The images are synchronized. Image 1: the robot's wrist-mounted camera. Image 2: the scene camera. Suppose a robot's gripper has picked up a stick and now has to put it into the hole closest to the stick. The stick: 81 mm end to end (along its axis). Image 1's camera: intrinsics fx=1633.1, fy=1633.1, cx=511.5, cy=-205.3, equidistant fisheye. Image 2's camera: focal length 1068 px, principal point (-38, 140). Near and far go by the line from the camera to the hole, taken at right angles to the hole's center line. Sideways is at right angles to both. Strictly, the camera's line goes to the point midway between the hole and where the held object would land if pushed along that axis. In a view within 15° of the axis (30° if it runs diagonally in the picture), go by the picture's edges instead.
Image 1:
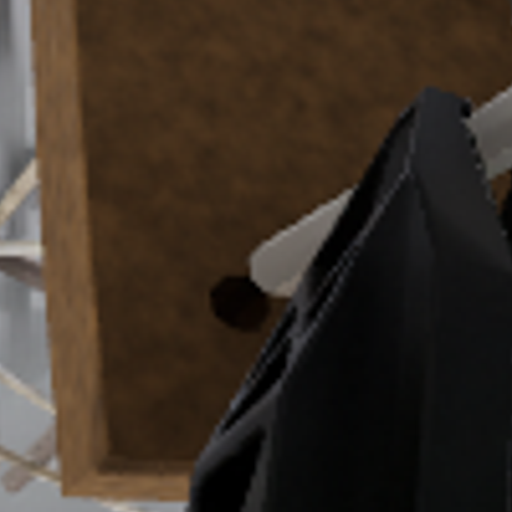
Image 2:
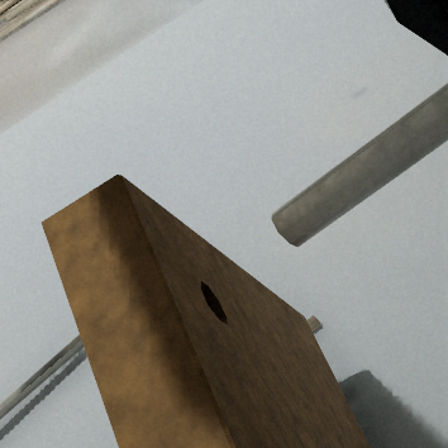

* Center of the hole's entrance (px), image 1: (240, 302)
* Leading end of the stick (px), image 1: (276, 268)
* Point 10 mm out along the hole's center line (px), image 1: (274, 269)
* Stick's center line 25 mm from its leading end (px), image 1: (377, 209)
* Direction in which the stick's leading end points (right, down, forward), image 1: [-0.53, 0.47, 0.71]
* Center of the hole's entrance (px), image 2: (213, 302)
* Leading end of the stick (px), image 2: (284, 230)
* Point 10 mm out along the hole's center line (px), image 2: (263, 275)
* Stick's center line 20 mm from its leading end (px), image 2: (380, 159)
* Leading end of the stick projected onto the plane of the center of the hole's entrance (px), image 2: (197, 279)
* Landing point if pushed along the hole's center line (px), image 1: (217, 326)
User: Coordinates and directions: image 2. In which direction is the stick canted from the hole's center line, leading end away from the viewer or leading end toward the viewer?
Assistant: Away
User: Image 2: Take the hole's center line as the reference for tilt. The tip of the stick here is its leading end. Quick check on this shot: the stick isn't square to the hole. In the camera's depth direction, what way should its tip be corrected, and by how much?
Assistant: Toward the camera, 9°
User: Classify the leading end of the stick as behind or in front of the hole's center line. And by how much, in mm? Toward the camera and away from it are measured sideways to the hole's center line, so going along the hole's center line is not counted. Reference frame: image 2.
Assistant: In front, 1 mm
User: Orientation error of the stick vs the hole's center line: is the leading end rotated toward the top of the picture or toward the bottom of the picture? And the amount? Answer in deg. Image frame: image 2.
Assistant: Down, 6°
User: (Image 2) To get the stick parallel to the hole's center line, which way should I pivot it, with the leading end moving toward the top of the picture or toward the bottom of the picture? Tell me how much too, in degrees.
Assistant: Up, 6°
